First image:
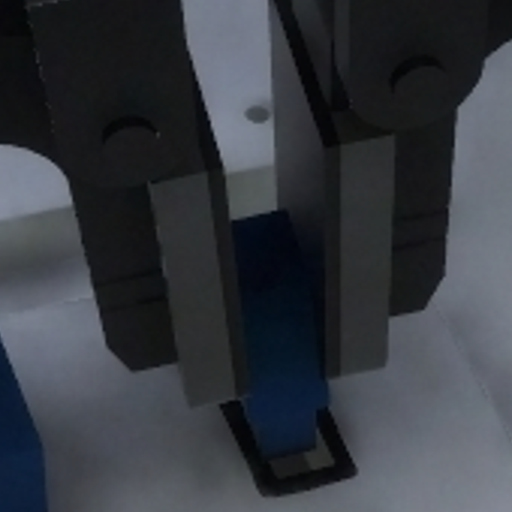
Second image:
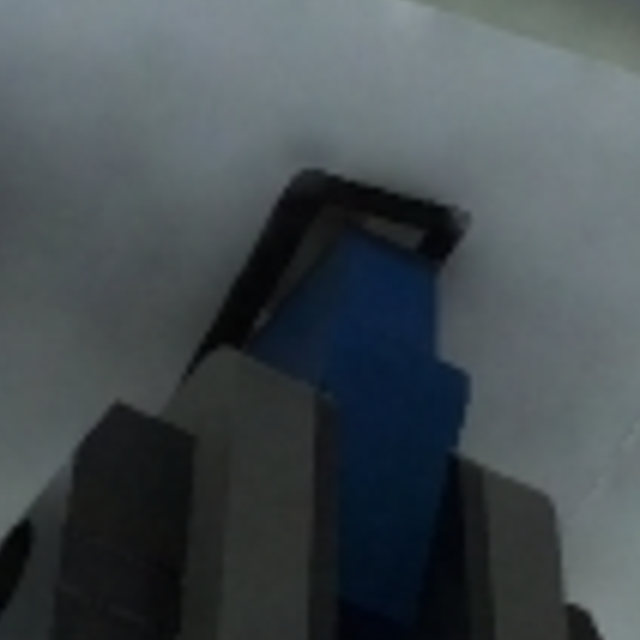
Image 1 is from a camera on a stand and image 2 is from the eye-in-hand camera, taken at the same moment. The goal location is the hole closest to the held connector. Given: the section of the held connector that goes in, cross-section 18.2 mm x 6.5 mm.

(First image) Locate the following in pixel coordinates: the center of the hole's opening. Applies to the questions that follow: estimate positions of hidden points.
[278, 411]

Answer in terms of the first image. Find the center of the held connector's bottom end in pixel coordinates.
[270, 392]

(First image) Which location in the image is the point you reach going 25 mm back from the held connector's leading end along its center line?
[259, 256]

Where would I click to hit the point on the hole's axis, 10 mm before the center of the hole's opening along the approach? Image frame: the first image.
[283, 350]

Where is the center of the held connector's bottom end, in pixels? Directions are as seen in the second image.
[315, 333]

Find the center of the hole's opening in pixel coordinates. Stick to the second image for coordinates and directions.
[311, 331]

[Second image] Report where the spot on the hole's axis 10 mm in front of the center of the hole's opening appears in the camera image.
[334, 438]

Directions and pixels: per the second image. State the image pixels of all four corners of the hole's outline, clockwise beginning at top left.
[323, 201], [432, 233], [300, 454], [193, 427]

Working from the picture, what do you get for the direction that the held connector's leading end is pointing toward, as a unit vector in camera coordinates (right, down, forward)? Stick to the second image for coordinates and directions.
[-0.02, -0.62, 0.78]

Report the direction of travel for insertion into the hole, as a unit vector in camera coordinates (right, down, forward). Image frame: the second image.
[-0.19, -0.59, 0.78]

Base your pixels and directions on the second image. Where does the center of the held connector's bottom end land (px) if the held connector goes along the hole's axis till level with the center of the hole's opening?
[311, 313]

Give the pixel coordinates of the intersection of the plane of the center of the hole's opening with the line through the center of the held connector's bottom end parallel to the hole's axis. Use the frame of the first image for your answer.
[269, 403]

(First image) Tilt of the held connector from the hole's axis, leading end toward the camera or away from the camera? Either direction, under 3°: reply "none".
Away

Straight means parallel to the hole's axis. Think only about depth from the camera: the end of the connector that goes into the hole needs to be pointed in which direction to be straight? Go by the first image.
Toward the camera

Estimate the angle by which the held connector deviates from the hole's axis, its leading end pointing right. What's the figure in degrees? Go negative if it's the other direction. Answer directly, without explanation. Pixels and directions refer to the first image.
5

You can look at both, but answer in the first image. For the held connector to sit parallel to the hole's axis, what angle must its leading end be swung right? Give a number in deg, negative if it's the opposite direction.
-5

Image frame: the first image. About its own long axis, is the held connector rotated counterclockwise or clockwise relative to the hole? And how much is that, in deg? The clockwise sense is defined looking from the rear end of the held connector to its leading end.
Clockwise, 6°

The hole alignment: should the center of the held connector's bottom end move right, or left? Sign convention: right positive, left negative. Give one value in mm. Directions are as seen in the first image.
1

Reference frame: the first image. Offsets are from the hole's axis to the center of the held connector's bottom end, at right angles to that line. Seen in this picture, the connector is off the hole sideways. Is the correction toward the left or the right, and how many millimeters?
Toward the right, 1 mm

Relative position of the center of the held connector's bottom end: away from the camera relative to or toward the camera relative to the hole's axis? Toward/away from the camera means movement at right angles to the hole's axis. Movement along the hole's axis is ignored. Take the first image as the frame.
Away

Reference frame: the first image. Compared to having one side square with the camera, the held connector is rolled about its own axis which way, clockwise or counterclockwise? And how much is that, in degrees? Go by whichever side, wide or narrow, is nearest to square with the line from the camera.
Counterclockwise, 11°
